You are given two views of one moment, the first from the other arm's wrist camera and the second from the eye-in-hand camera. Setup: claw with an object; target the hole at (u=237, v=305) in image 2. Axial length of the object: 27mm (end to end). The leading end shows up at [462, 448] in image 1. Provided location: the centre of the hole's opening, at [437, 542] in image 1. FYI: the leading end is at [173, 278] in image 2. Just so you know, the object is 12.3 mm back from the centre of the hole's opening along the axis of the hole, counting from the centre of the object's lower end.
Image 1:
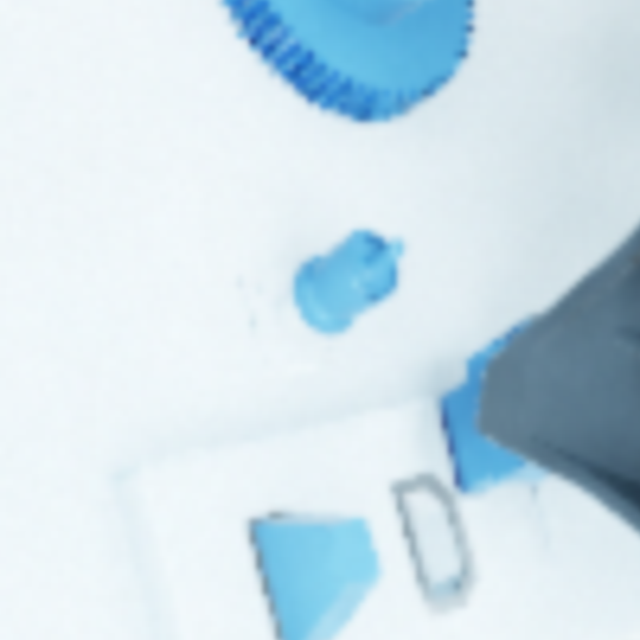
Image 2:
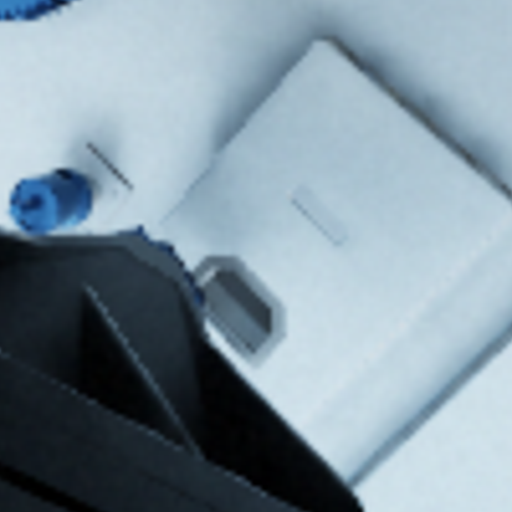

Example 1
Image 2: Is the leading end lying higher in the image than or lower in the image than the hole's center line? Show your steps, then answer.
Leading end at [173, 278], hole at [237, 305]
Gap along the axis ≈ 12.3 mm
Pushed straight in, it lands at [196, 265]
Its miss has a component of 35.1 px up in the image
Scale that way ≈ 4.68 px/mm
Offset = 35.1 / 4.68 = 7.5 mm
Answer: Higher
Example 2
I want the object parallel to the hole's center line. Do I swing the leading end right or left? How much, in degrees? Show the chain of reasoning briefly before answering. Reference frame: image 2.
Leading end at [173, 278]
10 mm back along its center line: [151, 287]
If it were straight, that would be at [152, 290]
The difference has a component of 1.2 px left
At about 4.74 px/mm, that's 1.2 / 4.74 = 0.3 mm
Its rear end leans asin(0.3 / 10) = 2° that way, so its leading end points right
Answer: 2° left
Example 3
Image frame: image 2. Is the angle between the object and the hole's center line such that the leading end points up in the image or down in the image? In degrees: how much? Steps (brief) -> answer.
Leading end at [173, 278]
10 mm back along its center line: [151, 287]
If it were straight, that would be at [152, 290]
The difference has a component of 2.9 px up in the image
At about 5.24 px/mm, that's 2.9 / 5.24 = 0.6 mm
Its rear end leans asin(0.6 / 10) = 3° that way, so its leading end points down in the image
Answer: 3° down
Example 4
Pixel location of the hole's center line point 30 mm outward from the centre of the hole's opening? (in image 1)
[556, 479]
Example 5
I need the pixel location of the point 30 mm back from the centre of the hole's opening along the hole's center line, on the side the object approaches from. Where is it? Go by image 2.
[181, 349]
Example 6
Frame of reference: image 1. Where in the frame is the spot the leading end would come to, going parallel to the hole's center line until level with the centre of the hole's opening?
[415, 474]
